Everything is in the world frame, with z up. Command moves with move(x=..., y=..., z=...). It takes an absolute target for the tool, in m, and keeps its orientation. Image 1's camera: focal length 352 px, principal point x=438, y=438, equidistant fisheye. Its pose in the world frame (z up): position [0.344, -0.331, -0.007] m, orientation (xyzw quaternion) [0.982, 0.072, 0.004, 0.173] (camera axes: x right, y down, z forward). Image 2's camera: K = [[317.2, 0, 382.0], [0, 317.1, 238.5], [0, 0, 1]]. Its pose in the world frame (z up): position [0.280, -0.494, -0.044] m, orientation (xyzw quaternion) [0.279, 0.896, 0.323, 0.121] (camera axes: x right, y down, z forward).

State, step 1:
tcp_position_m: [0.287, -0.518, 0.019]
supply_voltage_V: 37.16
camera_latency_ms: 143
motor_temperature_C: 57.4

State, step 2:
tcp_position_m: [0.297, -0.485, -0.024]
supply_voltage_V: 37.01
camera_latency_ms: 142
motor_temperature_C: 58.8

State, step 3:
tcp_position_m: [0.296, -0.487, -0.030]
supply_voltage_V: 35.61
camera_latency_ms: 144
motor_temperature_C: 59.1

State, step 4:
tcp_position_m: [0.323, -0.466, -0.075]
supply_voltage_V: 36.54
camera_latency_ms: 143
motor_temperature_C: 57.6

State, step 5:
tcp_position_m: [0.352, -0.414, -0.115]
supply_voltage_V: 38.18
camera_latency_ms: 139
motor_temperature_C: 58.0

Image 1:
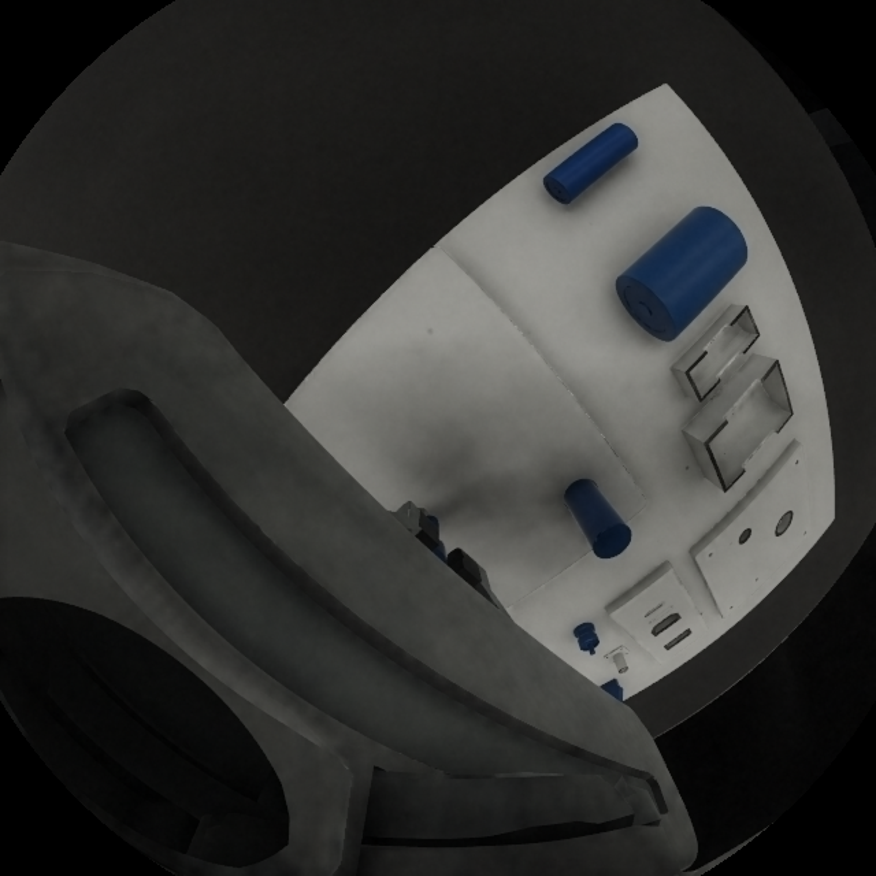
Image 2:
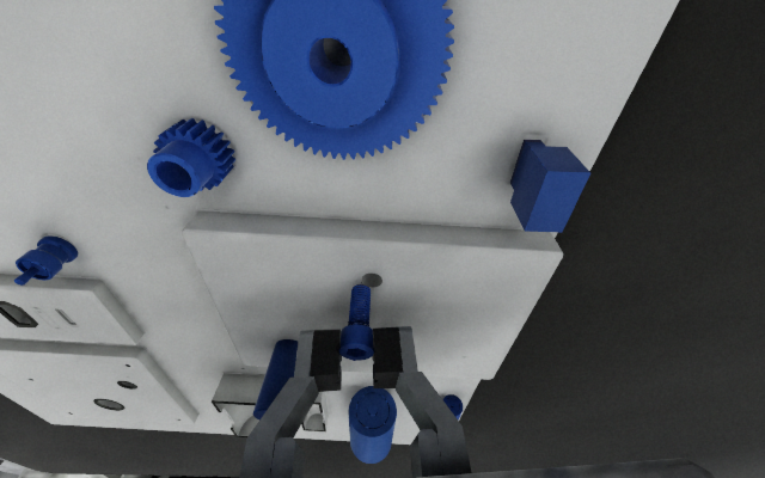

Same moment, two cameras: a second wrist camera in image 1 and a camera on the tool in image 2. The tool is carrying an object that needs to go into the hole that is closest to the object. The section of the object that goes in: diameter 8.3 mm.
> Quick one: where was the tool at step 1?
[0.287, -0.518, 0.019]
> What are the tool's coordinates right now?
[0.352, -0.414, -0.115]
